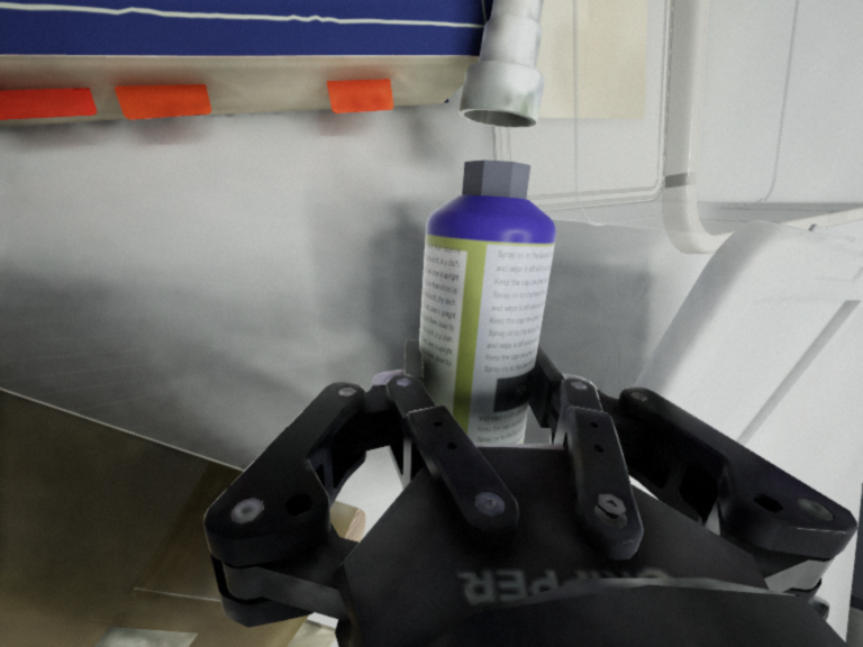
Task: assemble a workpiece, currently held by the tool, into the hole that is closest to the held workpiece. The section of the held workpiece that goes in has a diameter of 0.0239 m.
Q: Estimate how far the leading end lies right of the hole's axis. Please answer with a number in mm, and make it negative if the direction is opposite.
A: 2.9

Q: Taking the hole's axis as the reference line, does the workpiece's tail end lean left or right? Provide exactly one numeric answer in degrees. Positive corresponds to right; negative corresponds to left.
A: 5

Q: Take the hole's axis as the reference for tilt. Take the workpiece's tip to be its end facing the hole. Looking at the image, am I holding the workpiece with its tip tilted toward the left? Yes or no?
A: Yes

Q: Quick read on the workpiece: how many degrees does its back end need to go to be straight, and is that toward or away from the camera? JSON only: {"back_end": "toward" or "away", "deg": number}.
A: {"back_end": "away", "deg": 2}

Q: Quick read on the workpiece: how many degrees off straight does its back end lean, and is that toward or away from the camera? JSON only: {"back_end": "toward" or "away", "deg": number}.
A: {"back_end": "toward", "deg": 2}

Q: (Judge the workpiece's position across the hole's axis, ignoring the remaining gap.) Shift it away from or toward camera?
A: Away

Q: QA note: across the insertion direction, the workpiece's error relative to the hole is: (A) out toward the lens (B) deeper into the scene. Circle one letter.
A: A
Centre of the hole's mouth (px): x=497, y=118
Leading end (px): x=496, y=165
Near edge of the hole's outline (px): x=498, y=111
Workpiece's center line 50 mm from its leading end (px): x=482, y=294
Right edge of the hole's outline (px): x=531, y=123
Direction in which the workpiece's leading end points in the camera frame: [0.06, -0.95, -0.30]
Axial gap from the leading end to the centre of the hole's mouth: 17.8 mm
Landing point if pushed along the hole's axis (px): x=506, y=111
